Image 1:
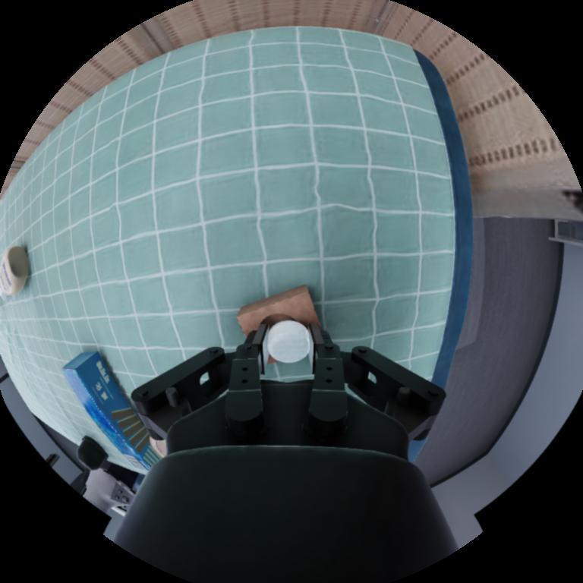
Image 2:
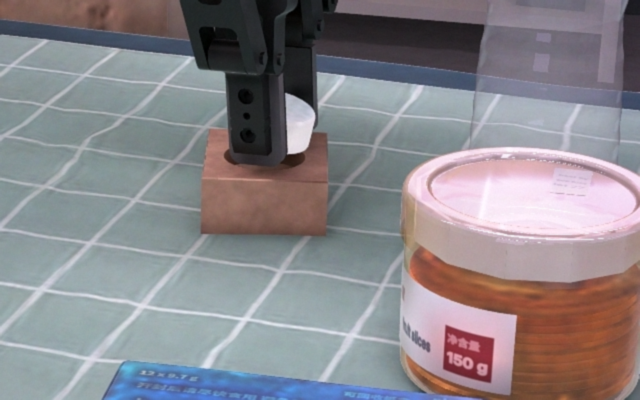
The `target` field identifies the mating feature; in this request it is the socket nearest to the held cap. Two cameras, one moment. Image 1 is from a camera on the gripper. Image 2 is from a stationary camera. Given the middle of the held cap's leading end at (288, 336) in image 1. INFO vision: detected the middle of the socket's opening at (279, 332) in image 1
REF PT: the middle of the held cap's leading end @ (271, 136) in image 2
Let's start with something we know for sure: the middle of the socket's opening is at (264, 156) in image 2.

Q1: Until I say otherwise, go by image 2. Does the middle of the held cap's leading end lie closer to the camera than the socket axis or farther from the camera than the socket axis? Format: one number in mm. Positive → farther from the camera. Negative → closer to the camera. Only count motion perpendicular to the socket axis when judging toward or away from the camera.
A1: 6.6
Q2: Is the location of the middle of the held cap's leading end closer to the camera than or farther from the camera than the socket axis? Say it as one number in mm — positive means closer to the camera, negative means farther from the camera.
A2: -6.6
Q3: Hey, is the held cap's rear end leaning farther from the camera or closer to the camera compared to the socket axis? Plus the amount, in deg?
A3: 6° closer
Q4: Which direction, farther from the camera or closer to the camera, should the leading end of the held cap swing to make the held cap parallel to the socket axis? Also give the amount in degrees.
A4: 6° closer
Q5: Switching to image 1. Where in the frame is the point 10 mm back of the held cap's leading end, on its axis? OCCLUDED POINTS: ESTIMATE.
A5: (288, 345)
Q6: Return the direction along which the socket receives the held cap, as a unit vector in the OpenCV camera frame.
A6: [-0.04, -0.27, 0.96]
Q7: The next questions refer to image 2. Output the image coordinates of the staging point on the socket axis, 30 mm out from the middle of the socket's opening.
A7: (266, 84)
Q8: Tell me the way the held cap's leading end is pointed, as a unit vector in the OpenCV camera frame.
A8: [-0.24, 0.87, 0.44]
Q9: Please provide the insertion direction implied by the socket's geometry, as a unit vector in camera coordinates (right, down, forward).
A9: [-0.04, 0.93, 0.36]
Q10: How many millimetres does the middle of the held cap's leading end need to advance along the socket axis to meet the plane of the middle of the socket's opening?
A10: 6.2 mm
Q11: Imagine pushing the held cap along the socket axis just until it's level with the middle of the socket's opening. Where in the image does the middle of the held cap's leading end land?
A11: (271, 150)
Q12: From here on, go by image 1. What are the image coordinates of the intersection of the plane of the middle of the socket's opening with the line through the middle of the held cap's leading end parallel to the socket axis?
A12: (288, 332)
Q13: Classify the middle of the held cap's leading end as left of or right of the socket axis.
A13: right
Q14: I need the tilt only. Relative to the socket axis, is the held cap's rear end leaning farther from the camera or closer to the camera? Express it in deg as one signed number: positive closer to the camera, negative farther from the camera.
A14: -13
